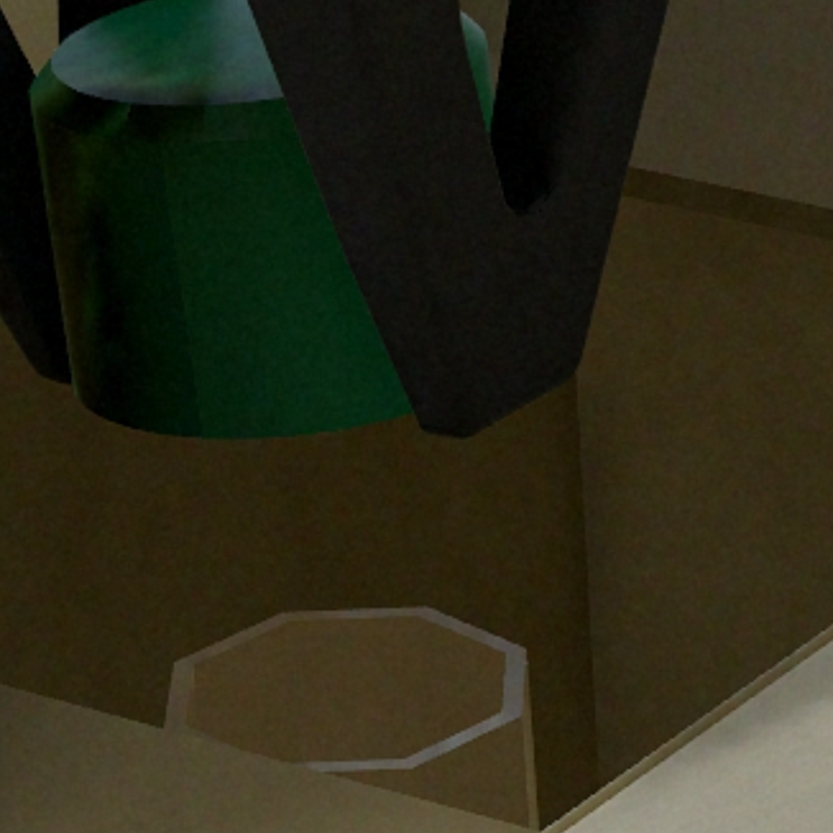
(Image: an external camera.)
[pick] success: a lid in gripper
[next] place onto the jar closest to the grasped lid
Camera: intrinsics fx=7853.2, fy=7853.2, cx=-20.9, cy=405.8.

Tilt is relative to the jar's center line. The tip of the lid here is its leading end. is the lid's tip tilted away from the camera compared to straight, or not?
no

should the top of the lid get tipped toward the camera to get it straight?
yes

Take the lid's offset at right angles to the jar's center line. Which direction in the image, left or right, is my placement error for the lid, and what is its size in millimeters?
Left, 2 mm

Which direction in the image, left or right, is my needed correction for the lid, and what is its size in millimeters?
Right, 2 mm

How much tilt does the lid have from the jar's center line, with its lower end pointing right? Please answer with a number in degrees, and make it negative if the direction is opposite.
3

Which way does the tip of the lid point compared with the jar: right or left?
Right
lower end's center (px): [298, 357]
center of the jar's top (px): [345, 686]
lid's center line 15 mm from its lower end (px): [271, 150]
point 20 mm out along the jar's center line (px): [327, 426]
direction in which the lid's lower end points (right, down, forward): [0.13, 0.94, 0.33]
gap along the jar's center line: 26 mm
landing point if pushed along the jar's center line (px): [322, 694]
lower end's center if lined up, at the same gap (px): [322, 349]
